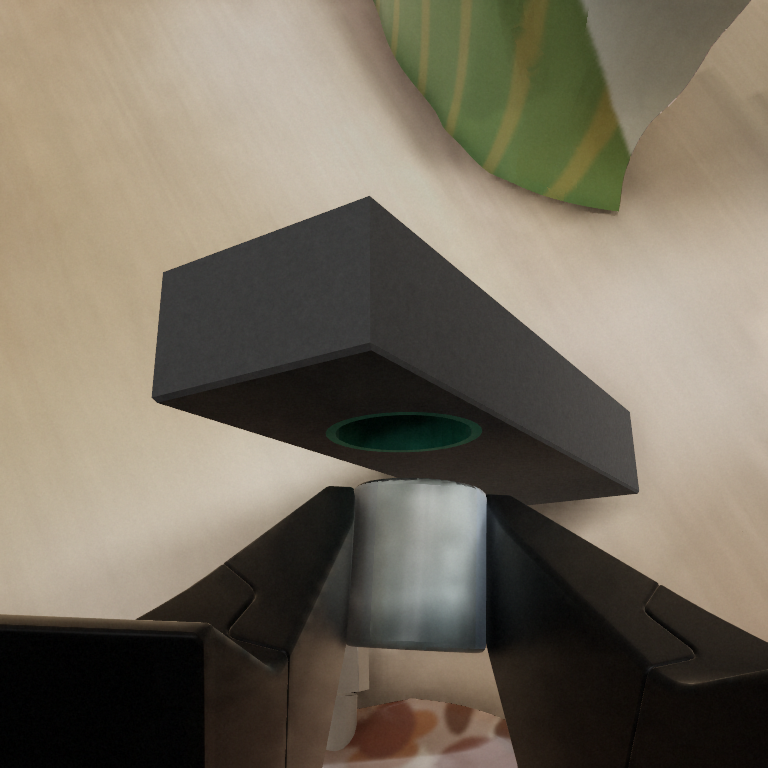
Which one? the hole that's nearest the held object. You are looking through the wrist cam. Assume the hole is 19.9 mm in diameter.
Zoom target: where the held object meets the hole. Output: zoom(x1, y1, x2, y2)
zoom(240, 270, 630, 660)
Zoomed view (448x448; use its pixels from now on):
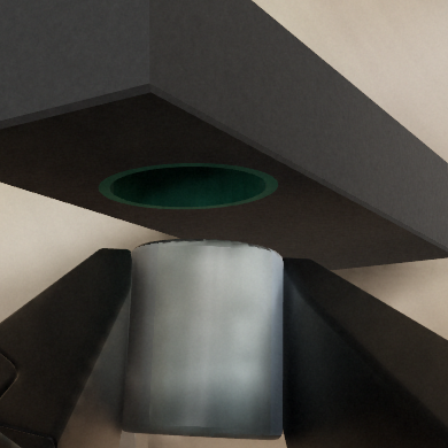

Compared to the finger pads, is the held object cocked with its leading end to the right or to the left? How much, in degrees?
1 deg right

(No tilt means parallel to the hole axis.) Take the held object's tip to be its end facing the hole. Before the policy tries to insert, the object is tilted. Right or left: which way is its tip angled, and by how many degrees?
Right, 3 degrees

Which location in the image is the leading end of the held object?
(206, 252)

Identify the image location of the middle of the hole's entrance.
(188, 188)

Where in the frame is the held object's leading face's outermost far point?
(206, 266)

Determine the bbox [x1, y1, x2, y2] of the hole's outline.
[109, 166, 266, 207]

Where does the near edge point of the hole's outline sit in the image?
(186, 166)

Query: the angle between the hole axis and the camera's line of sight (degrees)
75

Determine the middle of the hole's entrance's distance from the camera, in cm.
11.1 cm

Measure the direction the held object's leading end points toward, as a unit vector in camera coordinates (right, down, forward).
[0.05, -0.95, 0.32]

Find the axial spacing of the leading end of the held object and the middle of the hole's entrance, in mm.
8.3

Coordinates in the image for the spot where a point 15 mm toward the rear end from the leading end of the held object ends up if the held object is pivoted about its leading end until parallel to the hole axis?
(209, 378)

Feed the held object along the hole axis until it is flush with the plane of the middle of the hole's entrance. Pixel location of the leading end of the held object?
(204, 188)
